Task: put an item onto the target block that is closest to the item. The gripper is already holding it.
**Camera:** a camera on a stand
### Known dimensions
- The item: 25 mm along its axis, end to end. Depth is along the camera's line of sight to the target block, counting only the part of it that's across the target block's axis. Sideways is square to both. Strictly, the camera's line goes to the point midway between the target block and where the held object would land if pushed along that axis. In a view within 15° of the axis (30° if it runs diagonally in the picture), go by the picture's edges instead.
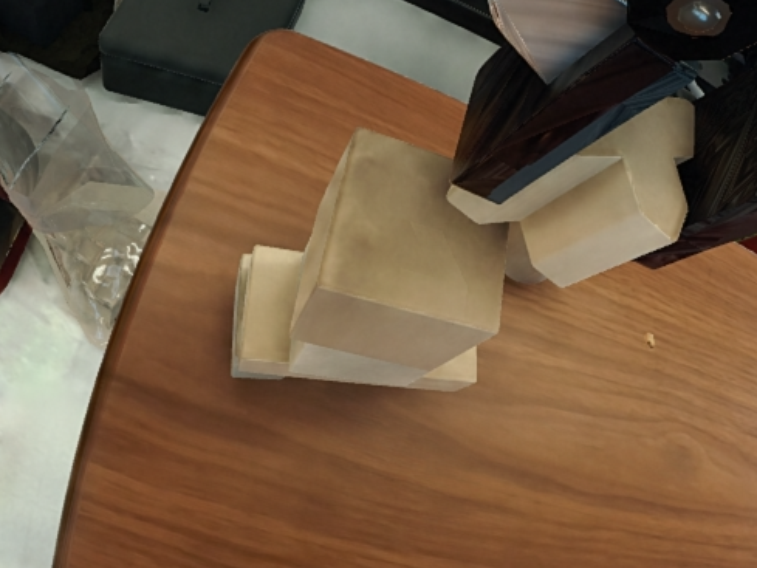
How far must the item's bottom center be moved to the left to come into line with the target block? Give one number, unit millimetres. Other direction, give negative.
+8.2

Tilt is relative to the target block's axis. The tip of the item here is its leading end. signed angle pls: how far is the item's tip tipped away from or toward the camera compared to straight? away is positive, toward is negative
+2°

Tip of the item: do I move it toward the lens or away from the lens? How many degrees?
Toward the lens, 2°

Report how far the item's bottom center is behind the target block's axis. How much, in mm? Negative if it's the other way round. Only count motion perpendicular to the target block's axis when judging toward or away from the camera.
+14.8

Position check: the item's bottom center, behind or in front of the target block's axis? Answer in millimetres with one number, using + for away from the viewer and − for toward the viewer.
+14.8

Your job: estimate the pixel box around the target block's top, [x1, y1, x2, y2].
[315, 123, 516, 335]

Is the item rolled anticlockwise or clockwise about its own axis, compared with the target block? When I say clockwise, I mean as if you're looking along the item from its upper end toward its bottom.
Clockwise

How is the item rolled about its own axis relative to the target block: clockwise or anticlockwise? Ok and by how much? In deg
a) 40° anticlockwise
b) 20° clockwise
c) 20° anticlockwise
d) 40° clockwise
b

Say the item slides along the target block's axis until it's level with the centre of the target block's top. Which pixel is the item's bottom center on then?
(514, 209)

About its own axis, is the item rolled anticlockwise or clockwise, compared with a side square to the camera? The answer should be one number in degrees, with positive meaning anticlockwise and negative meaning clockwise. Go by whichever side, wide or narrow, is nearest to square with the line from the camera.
+21

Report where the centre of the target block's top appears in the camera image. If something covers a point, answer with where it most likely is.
(426, 225)

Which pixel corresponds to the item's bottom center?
(535, 190)

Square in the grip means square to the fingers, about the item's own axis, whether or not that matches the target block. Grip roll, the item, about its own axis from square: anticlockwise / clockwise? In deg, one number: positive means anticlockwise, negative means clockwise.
-18
